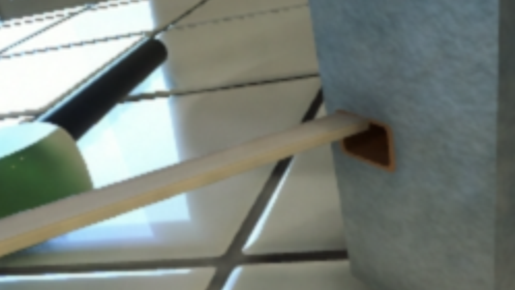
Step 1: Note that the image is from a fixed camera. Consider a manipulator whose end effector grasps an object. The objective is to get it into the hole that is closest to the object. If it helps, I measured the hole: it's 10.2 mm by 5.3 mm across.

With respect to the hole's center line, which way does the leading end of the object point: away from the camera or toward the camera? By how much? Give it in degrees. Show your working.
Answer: If it were straight, the object would be seen about 58° from end-on
It's seen about 50° from end-on
Its back end leans 58 - 50 = 8° toward the camera, so its leading end points away from the camera
Answer: 8 degrees away
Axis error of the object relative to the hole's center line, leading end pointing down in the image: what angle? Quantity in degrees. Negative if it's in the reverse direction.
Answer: 4
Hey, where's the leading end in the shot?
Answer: [352, 120]
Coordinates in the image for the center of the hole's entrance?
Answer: [364, 140]
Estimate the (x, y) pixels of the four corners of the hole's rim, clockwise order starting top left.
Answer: [339, 113], [387, 128], [390, 168], [344, 150]
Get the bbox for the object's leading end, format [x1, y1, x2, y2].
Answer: [336, 111, 369, 130]
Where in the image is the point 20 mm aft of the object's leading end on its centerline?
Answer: [223, 162]
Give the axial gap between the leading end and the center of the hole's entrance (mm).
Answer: 0.5
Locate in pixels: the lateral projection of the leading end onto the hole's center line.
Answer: [361, 141]
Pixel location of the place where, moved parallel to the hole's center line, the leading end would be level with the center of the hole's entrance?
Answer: [355, 119]
